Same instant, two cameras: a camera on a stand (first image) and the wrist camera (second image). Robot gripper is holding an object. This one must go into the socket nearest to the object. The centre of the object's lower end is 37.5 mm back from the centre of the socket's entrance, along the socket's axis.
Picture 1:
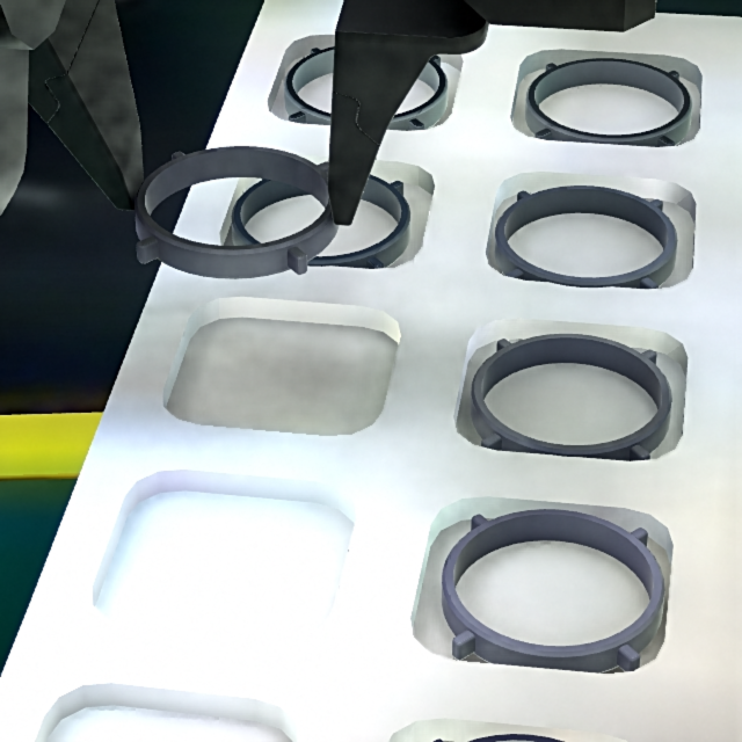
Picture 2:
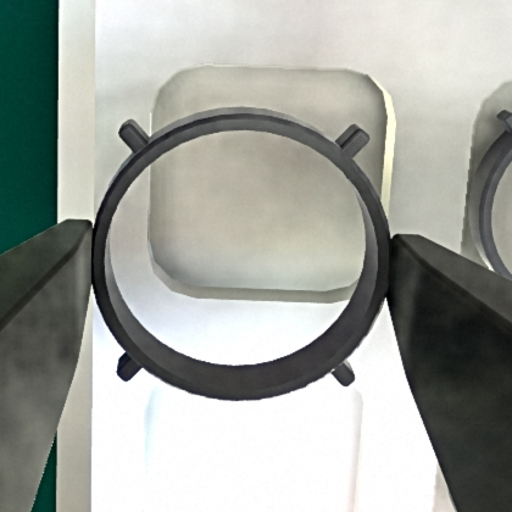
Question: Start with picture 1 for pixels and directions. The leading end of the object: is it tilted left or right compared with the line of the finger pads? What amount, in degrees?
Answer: 1° left
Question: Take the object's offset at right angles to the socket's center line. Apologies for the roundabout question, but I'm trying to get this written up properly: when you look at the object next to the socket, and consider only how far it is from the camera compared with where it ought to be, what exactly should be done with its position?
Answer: Move it closer to the camera
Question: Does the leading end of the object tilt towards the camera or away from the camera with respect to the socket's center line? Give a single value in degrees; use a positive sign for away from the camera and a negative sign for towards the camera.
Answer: 0
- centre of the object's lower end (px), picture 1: (238, 224)
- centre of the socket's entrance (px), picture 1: (283, 363)
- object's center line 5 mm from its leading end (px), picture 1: (237, 205)
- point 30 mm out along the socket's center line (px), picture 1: (279, 257)
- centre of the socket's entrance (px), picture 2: (269, 186)
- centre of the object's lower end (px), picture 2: (237, 245)
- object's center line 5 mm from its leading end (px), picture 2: (239, 257)
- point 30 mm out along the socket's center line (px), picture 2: (288, 237)
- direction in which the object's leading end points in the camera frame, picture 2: [0.00, -0.14, 0.99]
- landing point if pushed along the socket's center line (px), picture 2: (225, 180)
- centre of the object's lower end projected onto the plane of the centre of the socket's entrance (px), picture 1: (244, 358)
